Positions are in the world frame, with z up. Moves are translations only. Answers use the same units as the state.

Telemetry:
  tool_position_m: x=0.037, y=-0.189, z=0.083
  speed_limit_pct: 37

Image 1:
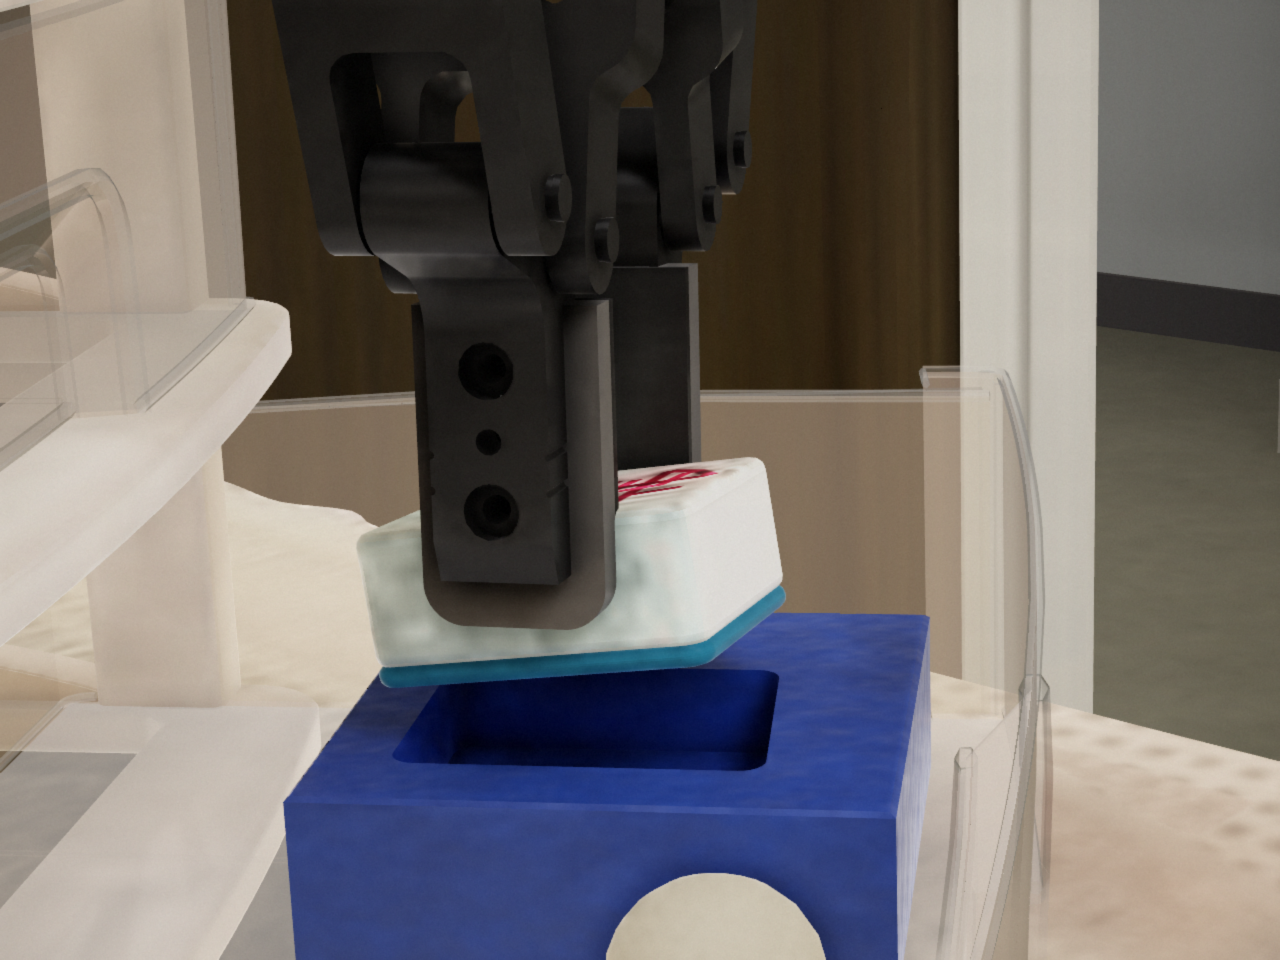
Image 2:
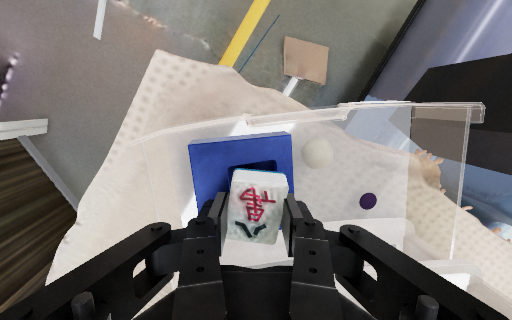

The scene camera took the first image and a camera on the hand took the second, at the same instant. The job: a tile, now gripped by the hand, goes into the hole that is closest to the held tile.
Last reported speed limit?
37%
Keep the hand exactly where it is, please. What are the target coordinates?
x=0.037, y=-0.189, z=0.083
